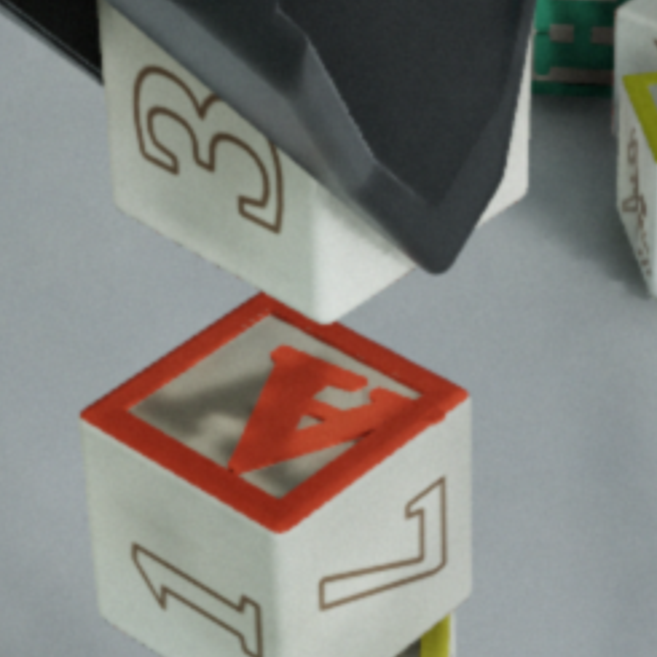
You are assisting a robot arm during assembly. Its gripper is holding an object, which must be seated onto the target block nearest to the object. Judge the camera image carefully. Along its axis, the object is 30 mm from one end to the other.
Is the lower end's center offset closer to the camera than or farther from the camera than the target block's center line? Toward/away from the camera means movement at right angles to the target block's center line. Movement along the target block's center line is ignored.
Closer

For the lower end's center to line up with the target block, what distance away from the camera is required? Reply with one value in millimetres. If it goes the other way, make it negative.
1.8

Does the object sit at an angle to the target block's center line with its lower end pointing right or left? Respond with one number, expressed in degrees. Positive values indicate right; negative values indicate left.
-1

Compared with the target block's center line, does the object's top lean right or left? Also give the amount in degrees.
Right, 1°

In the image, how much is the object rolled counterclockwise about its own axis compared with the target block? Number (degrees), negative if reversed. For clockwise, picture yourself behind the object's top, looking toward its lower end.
-1

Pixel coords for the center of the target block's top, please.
[275, 400]

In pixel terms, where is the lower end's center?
[320, 203]

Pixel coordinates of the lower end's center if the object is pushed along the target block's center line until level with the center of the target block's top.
[329, 408]
